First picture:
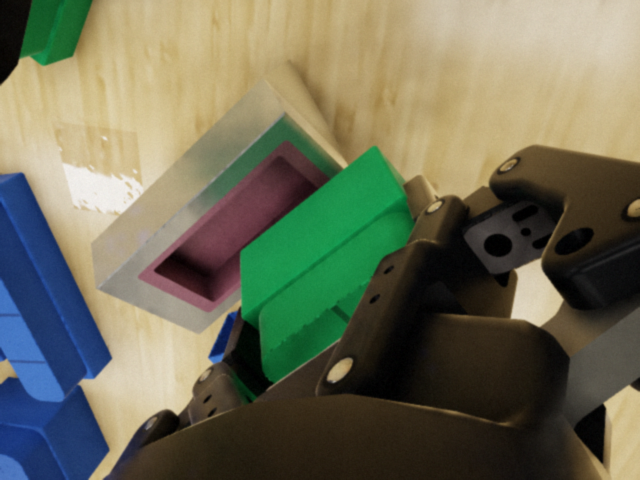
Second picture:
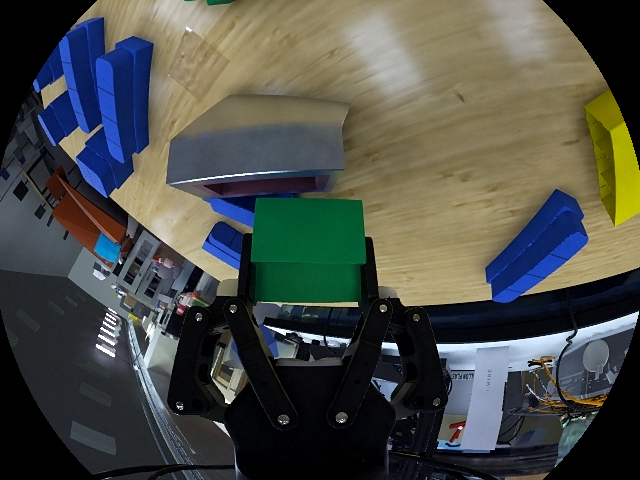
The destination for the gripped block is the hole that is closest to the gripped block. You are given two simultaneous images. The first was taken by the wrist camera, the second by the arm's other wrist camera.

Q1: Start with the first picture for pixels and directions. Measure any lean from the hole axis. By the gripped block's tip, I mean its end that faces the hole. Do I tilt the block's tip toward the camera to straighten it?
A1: Yes.
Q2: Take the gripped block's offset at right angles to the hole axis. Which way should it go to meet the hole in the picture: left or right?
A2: Left
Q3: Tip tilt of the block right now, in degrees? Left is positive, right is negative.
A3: -9°
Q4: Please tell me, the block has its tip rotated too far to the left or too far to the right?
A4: Too far to the right.
